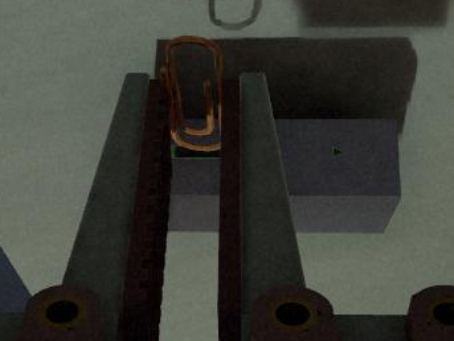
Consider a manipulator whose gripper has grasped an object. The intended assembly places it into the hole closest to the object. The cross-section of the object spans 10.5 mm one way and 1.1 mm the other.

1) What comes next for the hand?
Tilt the object's back end 4.3° nearer to the camera, pivoting on its leading end. Turn it 6.2° anticlockwise, as seen from its back end. Move the object 0.8 mm further from the camera. Then slide it straight in.
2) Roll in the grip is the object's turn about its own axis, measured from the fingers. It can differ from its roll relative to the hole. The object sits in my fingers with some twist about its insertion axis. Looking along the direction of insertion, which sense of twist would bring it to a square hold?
Counterclockwise
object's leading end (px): (200,148)
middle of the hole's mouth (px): (203,151)
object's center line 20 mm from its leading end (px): (195,107)
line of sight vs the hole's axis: 16.7°
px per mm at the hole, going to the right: 5.1
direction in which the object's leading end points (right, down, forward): [0.08, 0.43, 0.90]
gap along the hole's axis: 5.2 mm
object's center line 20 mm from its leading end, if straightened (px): (196,115)
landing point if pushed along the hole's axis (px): (201,156)
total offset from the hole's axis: 1.0 mm
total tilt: 4.3°
